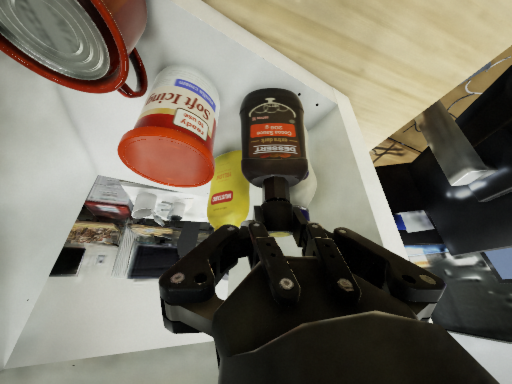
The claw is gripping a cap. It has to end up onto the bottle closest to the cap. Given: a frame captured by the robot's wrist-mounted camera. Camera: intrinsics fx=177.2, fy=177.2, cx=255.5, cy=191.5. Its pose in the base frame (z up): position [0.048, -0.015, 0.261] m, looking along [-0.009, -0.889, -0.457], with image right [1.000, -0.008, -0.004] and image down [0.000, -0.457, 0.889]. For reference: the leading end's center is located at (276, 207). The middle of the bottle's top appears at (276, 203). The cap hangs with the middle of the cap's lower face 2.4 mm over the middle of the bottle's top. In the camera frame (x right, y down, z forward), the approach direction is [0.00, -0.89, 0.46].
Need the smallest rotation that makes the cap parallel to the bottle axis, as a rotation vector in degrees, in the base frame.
[-1, 0, 0]
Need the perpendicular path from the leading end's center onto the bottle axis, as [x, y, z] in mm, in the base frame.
[0.0, 3.6, 0.0]
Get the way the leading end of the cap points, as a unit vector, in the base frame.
[0.00, 0.02, -1.00]
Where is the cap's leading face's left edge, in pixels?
(259, 207)
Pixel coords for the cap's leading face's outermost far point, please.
(276, 212)
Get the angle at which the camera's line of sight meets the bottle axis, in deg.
67
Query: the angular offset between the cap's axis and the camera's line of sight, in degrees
69
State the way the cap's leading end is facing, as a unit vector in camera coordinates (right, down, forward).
[0.00, -0.90, 0.44]
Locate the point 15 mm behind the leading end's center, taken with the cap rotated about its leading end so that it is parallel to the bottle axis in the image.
(276, 222)
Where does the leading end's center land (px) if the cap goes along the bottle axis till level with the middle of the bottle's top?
(275, 204)
